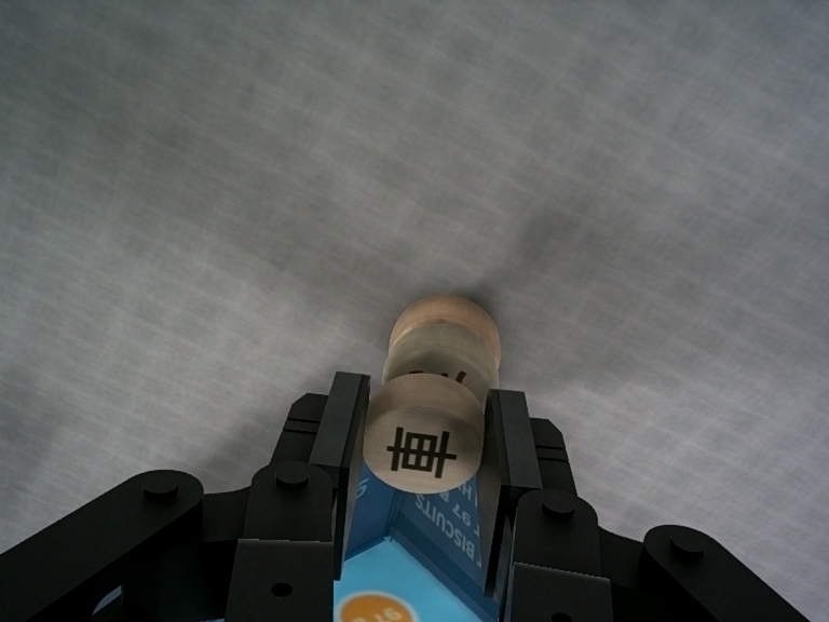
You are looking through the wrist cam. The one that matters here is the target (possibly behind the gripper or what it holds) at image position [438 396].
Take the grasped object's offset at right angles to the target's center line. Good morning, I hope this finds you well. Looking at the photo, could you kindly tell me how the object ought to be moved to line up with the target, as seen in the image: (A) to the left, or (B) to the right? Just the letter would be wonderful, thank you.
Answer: B
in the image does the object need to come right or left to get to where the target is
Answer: right
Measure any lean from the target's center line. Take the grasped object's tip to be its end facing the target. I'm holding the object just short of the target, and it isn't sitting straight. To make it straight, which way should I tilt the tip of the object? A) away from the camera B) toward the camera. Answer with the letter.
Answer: A
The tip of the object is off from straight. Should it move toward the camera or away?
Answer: away
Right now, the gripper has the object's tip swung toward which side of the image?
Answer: Left
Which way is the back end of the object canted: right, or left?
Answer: It's canted right.
